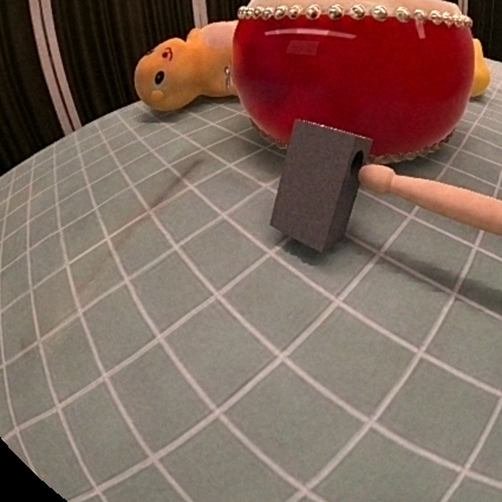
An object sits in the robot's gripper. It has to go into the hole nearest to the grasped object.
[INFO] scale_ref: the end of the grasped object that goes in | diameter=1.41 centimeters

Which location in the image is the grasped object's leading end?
(360, 173)

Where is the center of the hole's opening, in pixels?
(357, 163)

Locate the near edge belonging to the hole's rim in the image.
(352, 161)

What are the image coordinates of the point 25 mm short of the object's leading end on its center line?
(405, 187)

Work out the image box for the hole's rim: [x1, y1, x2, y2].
[350, 150, 363, 177]

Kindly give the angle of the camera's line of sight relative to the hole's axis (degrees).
69

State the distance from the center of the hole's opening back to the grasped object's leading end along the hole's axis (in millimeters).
2.2

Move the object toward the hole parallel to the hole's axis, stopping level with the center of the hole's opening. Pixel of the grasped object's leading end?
(356, 171)

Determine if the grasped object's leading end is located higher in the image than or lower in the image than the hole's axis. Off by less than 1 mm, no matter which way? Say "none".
Lower

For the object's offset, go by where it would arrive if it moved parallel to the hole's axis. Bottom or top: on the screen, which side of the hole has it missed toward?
bottom

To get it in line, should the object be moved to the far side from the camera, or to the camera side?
To the camera side, 2.7 mm.

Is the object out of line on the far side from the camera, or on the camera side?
On the far side from the camera, 2.7 mm.

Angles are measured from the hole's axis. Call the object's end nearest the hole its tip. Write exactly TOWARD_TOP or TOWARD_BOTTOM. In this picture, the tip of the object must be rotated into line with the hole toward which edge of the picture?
TOWARD_TOP

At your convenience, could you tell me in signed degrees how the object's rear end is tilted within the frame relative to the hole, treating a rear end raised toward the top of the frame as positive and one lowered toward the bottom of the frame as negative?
+2°

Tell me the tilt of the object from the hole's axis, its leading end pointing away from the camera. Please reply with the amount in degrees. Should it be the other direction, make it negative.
0
